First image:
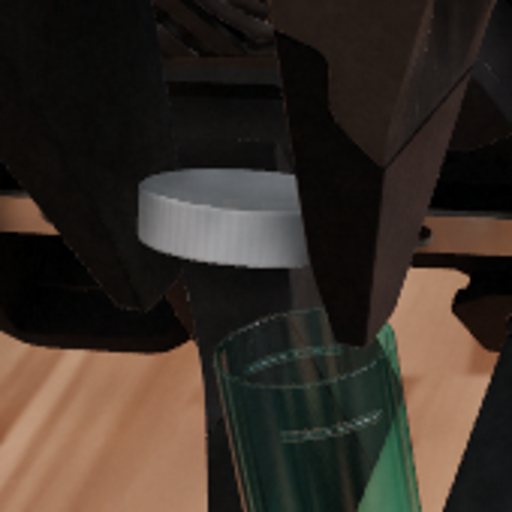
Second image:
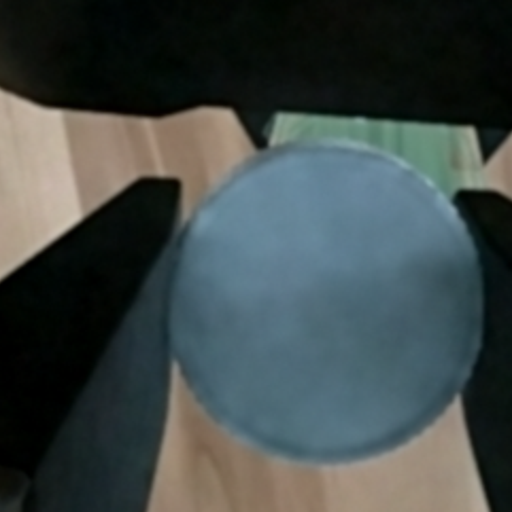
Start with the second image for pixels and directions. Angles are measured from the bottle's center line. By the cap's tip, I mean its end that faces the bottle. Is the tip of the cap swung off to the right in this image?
No.
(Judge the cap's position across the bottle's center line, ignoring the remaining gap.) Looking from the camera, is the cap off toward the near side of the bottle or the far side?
Far side
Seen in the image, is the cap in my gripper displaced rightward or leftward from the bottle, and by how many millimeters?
Leftward, 4.3 mm
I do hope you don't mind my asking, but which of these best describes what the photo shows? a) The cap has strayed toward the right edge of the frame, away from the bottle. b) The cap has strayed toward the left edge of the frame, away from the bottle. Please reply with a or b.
b
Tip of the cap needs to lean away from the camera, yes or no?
No
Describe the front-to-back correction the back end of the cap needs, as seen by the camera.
Leaning away from the camera
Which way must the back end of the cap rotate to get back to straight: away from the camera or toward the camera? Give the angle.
Away from the camera, 14.0°
